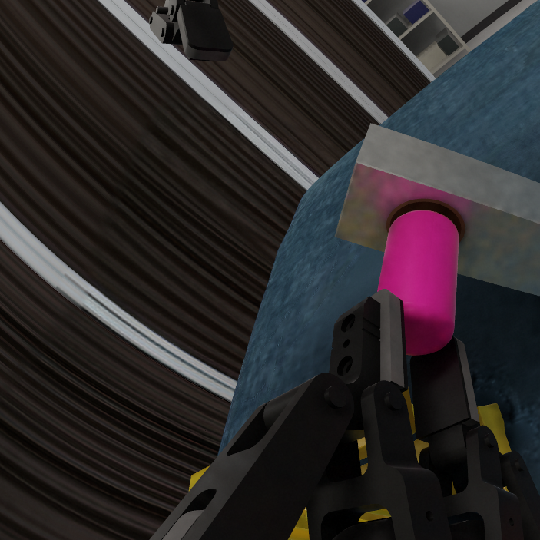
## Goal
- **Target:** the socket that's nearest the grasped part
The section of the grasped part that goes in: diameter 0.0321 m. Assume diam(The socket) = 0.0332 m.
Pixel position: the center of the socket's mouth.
(425, 228)
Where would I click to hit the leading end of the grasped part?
(423, 237)
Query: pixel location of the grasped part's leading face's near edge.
(426, 209)
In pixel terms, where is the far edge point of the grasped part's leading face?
(420, 262)
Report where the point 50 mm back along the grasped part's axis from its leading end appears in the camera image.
(417, 329)
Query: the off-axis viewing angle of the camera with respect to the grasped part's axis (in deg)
41°
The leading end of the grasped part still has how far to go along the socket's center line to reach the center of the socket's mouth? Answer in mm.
7.6 mm
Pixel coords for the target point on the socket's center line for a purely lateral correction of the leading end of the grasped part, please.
(424, 240)
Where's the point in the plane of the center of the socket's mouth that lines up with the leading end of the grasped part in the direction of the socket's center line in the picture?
(424, 226)
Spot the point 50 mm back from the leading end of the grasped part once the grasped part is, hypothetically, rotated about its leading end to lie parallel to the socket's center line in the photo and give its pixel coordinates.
(412, 334)
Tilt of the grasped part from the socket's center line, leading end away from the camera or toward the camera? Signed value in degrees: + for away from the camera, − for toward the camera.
4
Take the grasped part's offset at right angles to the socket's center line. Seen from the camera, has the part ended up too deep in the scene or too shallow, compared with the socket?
Too shallow
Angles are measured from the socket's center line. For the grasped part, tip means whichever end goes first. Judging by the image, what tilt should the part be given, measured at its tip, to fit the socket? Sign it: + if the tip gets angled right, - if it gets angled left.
2°
